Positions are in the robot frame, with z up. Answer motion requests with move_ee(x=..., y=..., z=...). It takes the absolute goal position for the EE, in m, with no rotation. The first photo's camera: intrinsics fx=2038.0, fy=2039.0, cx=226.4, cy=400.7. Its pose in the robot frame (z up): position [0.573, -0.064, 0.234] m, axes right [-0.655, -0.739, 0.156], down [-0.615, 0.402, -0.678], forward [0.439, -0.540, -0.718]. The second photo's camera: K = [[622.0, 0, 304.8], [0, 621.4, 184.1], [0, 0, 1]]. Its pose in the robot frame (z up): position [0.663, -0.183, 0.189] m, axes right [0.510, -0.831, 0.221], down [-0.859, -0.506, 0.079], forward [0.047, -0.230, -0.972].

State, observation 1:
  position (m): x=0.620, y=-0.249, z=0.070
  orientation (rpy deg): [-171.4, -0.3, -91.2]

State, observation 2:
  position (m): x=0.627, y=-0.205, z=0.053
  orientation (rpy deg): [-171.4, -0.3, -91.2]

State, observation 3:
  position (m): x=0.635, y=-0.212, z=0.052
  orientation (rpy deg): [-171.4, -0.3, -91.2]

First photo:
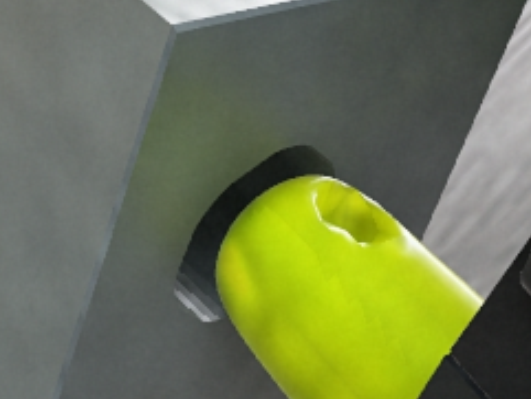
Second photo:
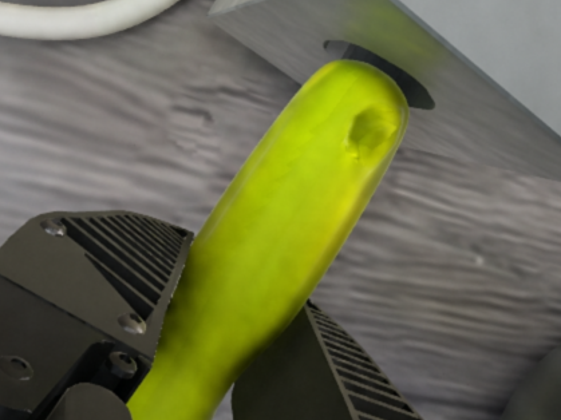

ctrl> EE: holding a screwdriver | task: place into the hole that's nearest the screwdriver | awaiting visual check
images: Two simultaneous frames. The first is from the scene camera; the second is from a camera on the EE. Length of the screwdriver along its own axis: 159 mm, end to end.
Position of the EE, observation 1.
x=0.620, y=-0.249, z=0.070
